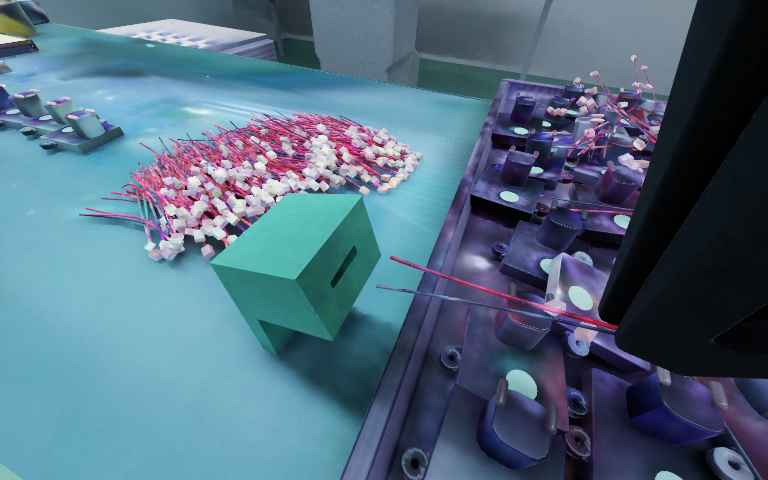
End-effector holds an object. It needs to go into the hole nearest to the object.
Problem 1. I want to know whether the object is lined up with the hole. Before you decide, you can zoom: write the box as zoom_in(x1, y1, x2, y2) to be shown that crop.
zoom_in(280, 90, 600, 410)
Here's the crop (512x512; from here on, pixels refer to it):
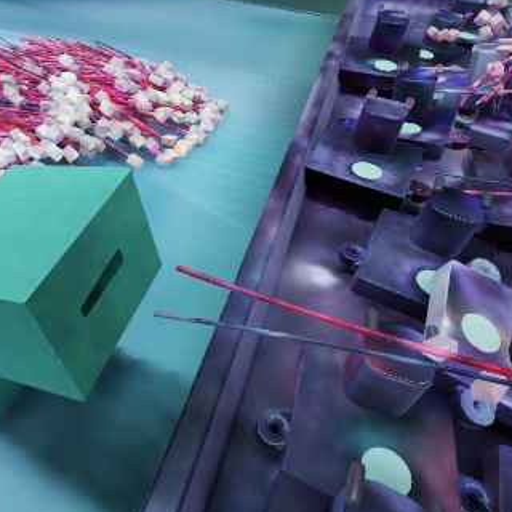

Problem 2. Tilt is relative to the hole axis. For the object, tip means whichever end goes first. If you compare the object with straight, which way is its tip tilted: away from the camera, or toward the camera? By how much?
Toward the camera, 7.9 degrees

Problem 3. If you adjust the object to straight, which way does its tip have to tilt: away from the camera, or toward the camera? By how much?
Away from the camera, 7.9 degrees

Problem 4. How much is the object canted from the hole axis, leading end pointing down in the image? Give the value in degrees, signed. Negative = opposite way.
-6.0

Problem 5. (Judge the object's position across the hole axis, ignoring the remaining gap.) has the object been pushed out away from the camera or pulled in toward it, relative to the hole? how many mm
pushed out away from the camera, 7 mm

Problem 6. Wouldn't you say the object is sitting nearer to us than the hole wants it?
No
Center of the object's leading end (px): [165, 289]
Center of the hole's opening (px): [103, 281]
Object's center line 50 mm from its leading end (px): [477, 372]
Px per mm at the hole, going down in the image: 5.6
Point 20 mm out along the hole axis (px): [207, 297]
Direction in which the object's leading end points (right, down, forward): [-0.92, -0.21, 0.32]
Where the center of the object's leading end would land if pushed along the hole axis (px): [123, 282]
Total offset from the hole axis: 7 mm
